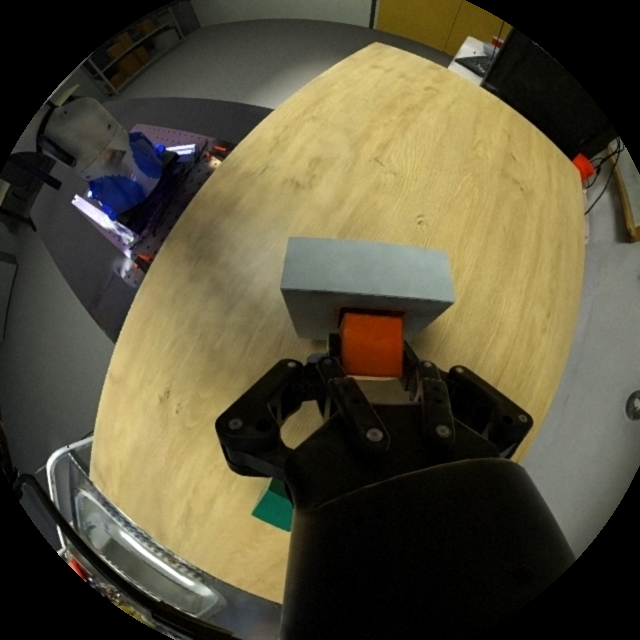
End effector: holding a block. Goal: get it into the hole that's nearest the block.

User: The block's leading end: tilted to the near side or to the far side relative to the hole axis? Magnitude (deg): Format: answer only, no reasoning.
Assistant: 4° to the near side
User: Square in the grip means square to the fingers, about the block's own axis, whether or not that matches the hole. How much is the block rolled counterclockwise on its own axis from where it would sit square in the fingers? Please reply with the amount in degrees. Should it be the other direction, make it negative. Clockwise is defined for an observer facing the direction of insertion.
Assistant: 0
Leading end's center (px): (368, 322)
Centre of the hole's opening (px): (368, 320)
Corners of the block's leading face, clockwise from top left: (344, 311), (404, 316), (387, 331), (338, 327)
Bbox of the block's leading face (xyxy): [338, 311, 404, 331]
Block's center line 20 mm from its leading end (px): (367, 350)
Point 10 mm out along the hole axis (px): (368, 334)
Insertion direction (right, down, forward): [0.08, -0.94, 0.34]
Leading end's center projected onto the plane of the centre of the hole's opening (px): (368, 320)
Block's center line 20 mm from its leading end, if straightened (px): (368, 350)
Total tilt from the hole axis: 4°
